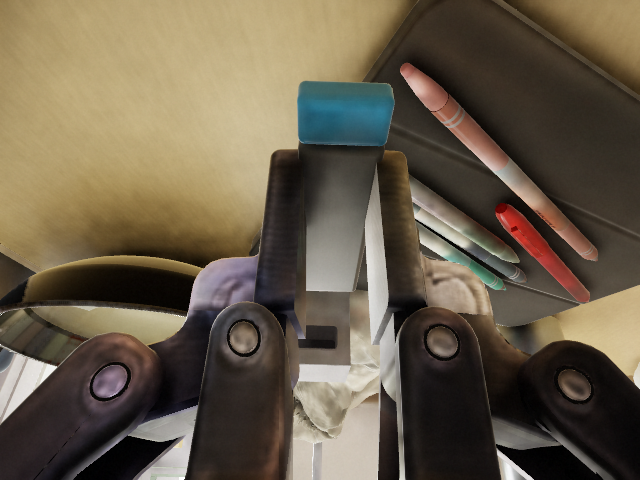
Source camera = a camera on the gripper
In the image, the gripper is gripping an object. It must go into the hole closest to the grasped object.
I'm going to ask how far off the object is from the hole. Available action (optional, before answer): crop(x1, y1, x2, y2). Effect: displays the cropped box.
crop(140, 130, 490, 480)
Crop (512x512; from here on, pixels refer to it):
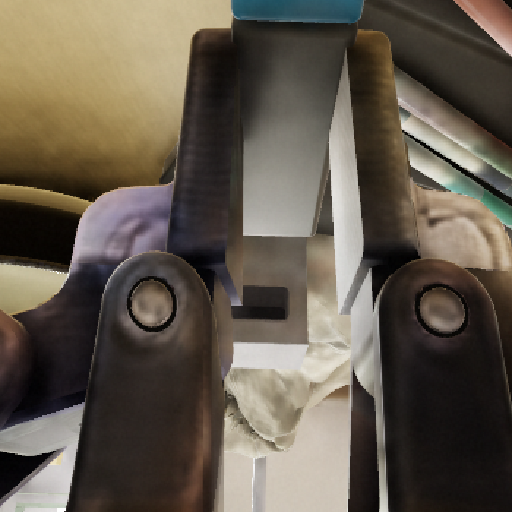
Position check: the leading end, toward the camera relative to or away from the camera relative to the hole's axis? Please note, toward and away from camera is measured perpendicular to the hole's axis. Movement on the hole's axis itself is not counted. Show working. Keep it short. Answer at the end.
Leading end at x=275, y=225, hole at x=256, y=302
Gap along the axis ≈ 81.7 mm
Pushed straight in, it lands at x=267, y=325
Its miss has a component of 22.5 px toward the camera
Scale that way ≈ 2.78 px/mm
Offset = 22.5 / 2.78 = 8.1 mm
Answer: Toward
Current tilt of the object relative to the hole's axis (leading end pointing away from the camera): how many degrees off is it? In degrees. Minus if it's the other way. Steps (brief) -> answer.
If it were straight, the object would be seen about 26° from end-on
It's seen about 30° from end-on
Its tail end leans 30 - 26 = 4° away from the camera, so its leading end points toward the camera
Answer: -4
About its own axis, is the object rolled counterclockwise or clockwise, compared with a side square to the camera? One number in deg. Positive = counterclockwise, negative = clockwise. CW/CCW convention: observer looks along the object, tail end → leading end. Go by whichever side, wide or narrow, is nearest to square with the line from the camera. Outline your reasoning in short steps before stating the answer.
Across its leading end, its midline runs from x=236, y=223 to x=315, y=226
Square to the camera, that would run from x=236, y=221 to x=315, y=228
So it's rolled about 4° counterclockwise
Answer: +4
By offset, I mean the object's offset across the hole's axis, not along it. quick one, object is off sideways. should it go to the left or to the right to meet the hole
to the left
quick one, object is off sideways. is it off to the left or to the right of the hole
to the right
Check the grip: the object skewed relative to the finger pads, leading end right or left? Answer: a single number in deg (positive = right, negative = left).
-1
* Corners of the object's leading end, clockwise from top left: x=236, y=210, x=314, y=213, x=315, y=239, x=235, y=237
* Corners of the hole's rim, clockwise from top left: x=225, y=284, x=289, y=286, x=289, y=320, x=223, y=318
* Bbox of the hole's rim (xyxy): [223, 284, 289, 320]
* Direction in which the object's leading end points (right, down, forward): [-0.03, 0.60, 0.80]
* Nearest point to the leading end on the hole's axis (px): x=258, y=193
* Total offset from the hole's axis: 9.2 mm
